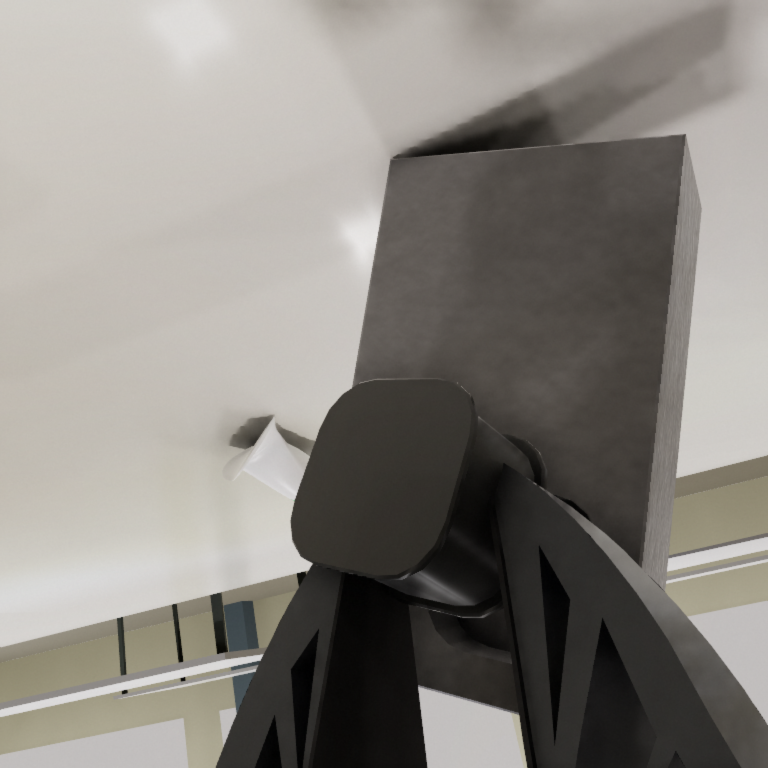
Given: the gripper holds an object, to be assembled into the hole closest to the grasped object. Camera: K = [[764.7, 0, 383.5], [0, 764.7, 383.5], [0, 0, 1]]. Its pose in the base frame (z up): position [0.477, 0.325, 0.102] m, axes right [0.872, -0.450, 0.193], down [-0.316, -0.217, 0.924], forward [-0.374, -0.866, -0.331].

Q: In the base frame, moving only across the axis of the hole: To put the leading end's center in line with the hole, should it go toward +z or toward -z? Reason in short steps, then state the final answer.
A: Move toward the bottom of the picture ≈ 7.6 mm, along [-0.31, 0.00, 0.95]
Move further from the camera ≈ 1.4 mm, along [-0.95, 0.00, -0.31]
z: 7.6 × 0.95 + 1.4 × -0.31 = 6.8 mm
So: +z
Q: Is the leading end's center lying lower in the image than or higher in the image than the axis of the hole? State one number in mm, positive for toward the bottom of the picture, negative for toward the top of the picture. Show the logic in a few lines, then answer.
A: Leading end at (461, 521), hole at (509, 573)
Gap along the axis ≈ 28.4 mm
Pushed straight in, it lands at (518, 531)
Its miss has a component of 42.9 px toward the top of the picture
Scale that way ≈ 5.67 px/mm
Offset = 42.9 / 5.67 = 7.6 mm
So: -7.6
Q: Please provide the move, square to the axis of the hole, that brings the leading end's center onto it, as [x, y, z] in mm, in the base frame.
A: [-3.6, 0.0, 6.8]
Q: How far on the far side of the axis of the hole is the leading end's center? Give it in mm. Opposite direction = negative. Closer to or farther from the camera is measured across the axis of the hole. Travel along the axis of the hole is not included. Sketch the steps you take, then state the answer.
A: Leading end at (461, 521), hole at (509, 573)
Gap along the axis ≈ 28.4 mm
Pushed straight in, it lands at (518, 531)
Its miss has a component of 7.4 px nearer to the camera
Scale that way ≈ 5.39 px/mm
Offset = 7.4 / 5.39 = 1.4 mm
So: -1.4
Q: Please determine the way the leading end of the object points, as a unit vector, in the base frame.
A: [0.13, -0.94, 0.31]
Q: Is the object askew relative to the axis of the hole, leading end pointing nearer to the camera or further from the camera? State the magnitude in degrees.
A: Nearer, 13 deg
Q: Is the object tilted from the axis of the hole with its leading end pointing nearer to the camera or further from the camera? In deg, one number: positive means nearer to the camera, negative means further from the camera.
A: 13
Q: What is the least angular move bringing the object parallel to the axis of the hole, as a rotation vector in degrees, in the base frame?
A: [18, 0, -8]
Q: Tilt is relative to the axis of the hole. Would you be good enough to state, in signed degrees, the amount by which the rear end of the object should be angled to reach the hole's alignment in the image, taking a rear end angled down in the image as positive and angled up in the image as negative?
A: +14°
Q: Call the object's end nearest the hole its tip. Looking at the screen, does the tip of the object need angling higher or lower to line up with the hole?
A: Higher
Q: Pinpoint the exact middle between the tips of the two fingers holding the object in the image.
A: (413, 476)
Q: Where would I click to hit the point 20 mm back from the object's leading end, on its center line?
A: (380, 472)
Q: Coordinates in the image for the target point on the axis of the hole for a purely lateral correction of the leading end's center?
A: (449, 573)
